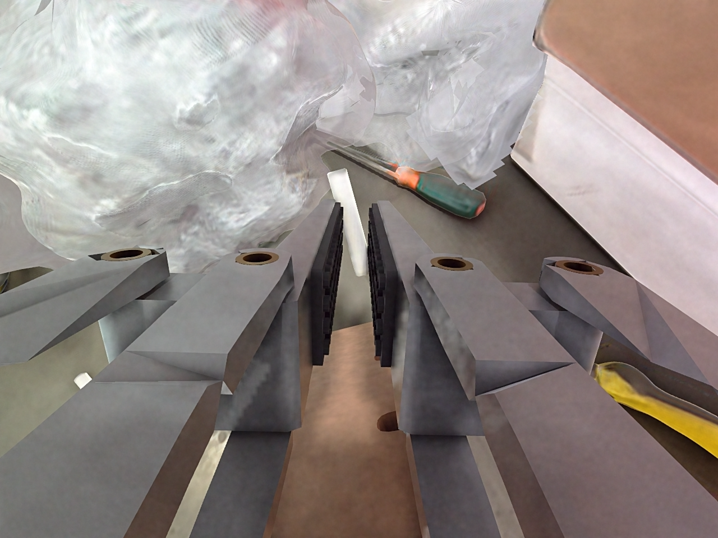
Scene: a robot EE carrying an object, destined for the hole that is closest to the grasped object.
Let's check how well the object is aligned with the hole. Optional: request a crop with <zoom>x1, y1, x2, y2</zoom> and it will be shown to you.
<zoom>260, 180, 470, 390</zoom>
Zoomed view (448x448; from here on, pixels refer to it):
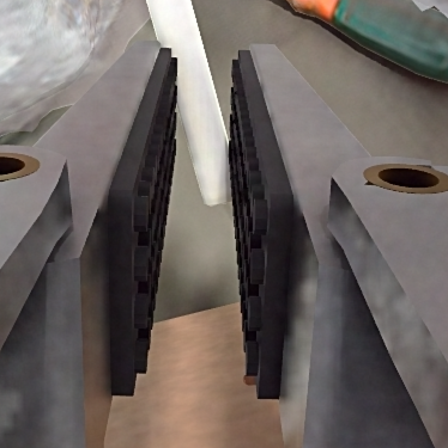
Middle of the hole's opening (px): (269, 373)
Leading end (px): (223, 199)
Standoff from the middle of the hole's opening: 35.4 mm
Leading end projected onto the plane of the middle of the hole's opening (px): (270, 380)
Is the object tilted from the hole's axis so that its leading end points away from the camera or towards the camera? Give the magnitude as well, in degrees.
Away, 10°
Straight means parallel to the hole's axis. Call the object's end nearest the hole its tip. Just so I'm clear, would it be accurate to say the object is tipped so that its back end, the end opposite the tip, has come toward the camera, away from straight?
Yes
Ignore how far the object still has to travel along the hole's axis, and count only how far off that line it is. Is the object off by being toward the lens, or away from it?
Toward the lens, 3.8 mm.
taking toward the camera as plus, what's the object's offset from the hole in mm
+3.8 mm
